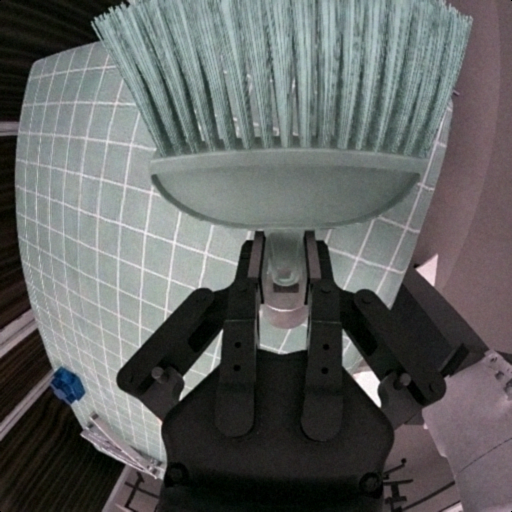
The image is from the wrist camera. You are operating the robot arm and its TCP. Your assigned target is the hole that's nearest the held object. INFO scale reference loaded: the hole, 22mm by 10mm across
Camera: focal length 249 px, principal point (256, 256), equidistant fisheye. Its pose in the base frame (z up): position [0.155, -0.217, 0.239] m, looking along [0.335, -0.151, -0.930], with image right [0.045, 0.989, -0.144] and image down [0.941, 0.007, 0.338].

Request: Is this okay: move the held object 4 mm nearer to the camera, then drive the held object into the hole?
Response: Not yet. Tilt the held object's rear end 15° further from the camera, pivoting on its leading end. Then make that move, and slide it straight in.

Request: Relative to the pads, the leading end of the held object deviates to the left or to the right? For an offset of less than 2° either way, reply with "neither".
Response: neither

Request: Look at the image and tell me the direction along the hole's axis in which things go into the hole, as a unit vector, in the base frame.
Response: [0.89, 0.00, -0.45]

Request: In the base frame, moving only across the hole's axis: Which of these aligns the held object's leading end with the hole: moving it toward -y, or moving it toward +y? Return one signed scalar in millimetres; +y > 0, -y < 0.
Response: 0

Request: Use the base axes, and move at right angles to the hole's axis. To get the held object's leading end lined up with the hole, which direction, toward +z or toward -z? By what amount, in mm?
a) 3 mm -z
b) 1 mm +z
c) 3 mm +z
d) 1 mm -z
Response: c

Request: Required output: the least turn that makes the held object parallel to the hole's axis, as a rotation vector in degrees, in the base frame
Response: [0, -15, 1]

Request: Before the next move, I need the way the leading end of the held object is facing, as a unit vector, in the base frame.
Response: [0.75, -0.02, -0.66]

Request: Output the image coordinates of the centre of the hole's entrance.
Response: (285, 287)

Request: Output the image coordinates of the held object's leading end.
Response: (285, 281)

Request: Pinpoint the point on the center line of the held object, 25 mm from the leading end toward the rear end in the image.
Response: (285, 268)

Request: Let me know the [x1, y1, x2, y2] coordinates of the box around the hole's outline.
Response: [272, 282, 299, 293]

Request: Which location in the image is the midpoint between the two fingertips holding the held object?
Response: (284, 250)

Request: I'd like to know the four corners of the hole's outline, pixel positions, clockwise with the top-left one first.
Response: (272, 282), (299, 283), (299, 293), (272, 292)

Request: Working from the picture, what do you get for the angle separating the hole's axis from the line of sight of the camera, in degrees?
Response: 36

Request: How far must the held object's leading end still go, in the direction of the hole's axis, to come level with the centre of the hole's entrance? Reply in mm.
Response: 3 mm

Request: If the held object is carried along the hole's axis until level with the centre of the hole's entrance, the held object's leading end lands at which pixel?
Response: (285, 284)

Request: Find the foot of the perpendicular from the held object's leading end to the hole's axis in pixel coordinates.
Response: (285, 285)
